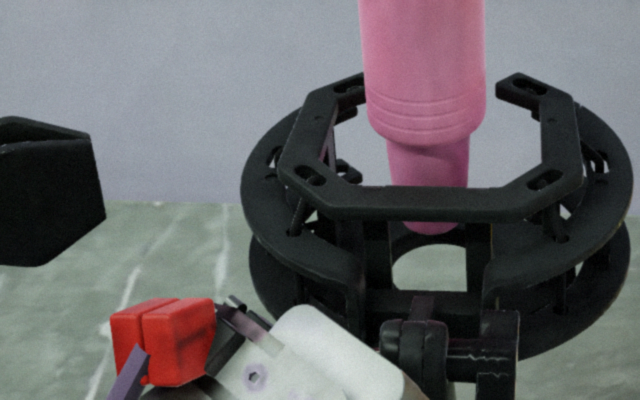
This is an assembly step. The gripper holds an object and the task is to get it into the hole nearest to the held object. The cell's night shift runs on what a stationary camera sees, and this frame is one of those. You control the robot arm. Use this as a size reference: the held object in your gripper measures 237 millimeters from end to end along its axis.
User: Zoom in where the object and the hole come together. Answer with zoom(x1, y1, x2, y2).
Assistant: zoom(250, 0, 640, 390)
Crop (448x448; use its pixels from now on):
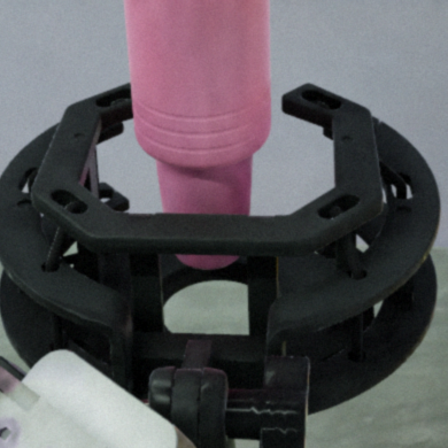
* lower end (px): (208, 251)
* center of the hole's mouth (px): (216, 300)
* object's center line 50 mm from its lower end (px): (200, 78)
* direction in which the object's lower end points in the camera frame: [0.08, 0.80, 0.59]
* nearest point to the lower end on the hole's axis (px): (215, 263)
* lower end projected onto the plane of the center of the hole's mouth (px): (209, 288)
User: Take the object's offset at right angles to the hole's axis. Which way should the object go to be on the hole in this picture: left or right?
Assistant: right
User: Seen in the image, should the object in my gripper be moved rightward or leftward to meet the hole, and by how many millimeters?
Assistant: Rightward, 1.5 mm
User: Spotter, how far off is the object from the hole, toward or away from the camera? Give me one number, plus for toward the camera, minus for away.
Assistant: -4.9 mm
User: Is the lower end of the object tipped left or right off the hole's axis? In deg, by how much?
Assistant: right, 1°
